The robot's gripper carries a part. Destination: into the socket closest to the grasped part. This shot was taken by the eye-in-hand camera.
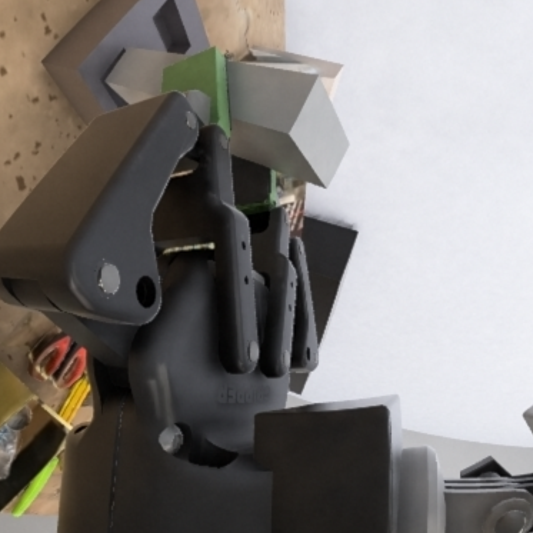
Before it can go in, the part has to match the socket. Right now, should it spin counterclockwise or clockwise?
clockwise
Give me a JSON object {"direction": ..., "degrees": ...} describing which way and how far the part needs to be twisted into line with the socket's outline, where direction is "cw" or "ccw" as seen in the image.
{"direction": "cw", "degrees": 8}
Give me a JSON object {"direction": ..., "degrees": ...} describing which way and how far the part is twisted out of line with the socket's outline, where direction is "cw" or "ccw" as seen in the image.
{"direction": "ccw", "degrees": 8}
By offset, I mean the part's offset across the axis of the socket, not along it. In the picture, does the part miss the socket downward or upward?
It misses upward in the picture.
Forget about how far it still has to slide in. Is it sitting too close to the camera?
Yes
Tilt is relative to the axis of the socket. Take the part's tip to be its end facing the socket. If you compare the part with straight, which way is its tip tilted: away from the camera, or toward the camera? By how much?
Away from the camera, 17 degrees
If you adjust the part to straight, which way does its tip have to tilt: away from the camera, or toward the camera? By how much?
Toward the camera, 17 degrees
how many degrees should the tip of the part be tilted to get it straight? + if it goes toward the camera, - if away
+17°
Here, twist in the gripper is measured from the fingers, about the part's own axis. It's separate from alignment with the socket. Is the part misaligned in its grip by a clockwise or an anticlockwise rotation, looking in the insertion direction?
Anticlockwise
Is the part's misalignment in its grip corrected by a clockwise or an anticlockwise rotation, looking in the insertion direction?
Clockwise
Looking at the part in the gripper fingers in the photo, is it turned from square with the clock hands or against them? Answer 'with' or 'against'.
against
